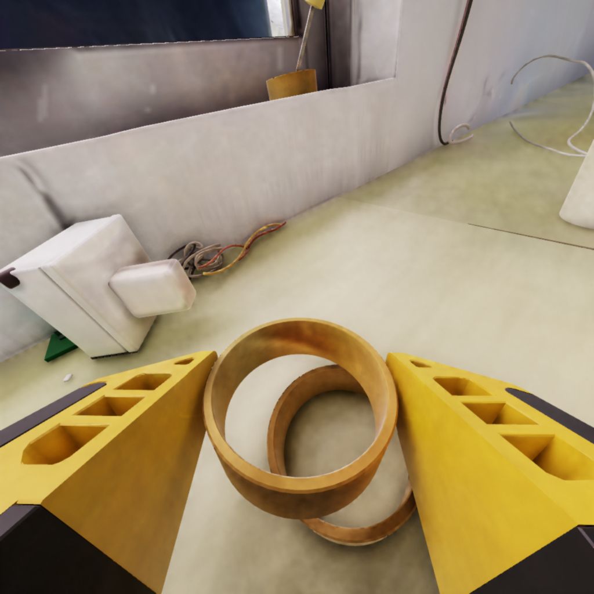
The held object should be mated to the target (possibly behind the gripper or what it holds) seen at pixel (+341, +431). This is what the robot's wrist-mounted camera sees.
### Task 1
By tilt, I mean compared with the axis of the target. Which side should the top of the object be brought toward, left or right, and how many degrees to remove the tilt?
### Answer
Left, 9°
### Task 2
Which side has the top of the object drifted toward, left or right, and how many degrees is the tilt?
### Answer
Right, 9°
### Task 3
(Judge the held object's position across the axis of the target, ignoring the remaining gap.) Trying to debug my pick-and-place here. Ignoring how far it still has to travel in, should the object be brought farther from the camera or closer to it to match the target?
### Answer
Closer
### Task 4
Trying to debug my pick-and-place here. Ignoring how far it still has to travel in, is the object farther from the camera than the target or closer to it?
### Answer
Farther
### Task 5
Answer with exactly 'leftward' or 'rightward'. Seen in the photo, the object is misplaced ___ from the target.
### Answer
leftward
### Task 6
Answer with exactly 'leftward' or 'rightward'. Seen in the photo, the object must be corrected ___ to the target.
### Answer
rightward
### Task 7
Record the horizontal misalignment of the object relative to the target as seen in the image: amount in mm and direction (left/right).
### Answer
15.7 mm left
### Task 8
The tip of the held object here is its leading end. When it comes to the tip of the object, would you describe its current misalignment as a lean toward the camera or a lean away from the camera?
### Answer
Toward
